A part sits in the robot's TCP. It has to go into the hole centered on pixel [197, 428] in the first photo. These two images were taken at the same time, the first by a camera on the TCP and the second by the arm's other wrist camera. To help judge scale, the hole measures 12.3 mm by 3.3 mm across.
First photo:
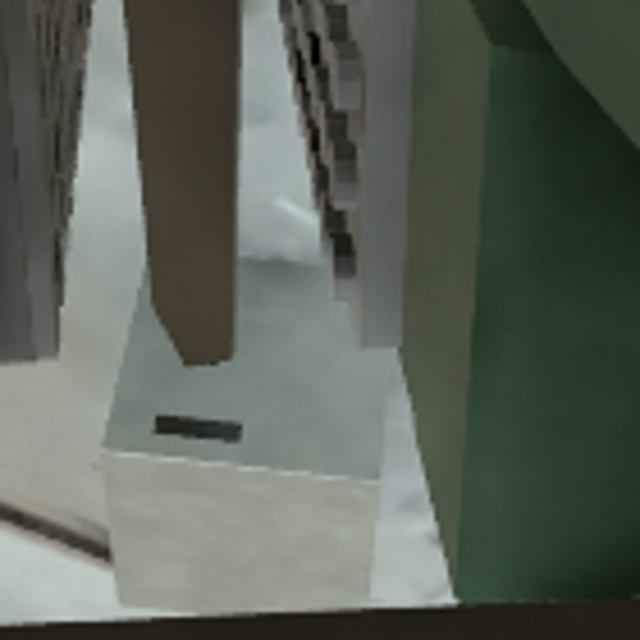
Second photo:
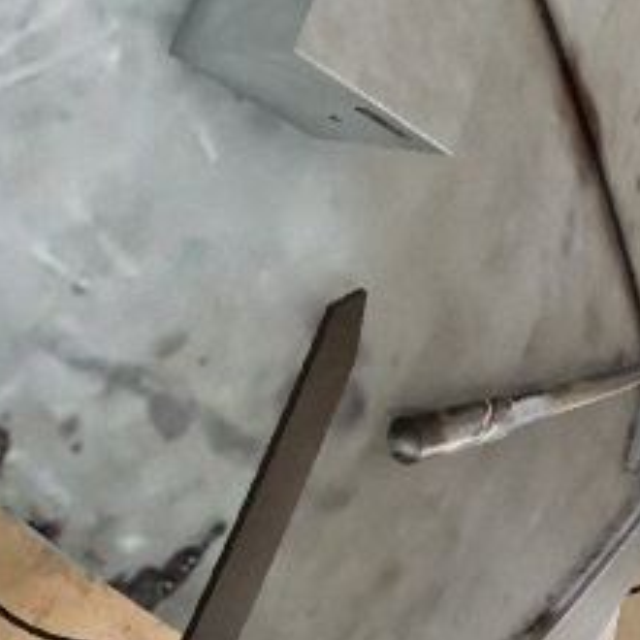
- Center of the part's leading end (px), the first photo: (194, 365)
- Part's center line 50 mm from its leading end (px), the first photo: (181, 47)
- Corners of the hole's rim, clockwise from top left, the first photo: (156, 413), (242, 423), (239, 443), (152, 433)
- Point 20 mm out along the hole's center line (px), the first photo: (193, 337)
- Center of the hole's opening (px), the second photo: (384, 123)
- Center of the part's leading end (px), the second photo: (360, 288)
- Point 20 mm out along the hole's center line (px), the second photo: (342, 236)
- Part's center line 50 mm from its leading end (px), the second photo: (238, 580)
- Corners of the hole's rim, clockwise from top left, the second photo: (353, 107), (367, 108), (413, 139), (400, 137)
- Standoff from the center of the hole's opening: 27.0 mm
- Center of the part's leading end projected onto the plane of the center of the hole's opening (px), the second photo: (421, 123)
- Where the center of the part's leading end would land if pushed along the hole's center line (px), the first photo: (199, 490)

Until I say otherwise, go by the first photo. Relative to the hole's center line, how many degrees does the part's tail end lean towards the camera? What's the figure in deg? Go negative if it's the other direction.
-1

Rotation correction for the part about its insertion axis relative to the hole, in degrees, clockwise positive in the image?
-11

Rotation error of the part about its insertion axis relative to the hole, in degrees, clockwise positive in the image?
+11

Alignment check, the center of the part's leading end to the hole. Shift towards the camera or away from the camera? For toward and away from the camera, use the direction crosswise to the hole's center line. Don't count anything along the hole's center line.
Away

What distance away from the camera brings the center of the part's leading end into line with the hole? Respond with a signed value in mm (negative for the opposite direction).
10.0
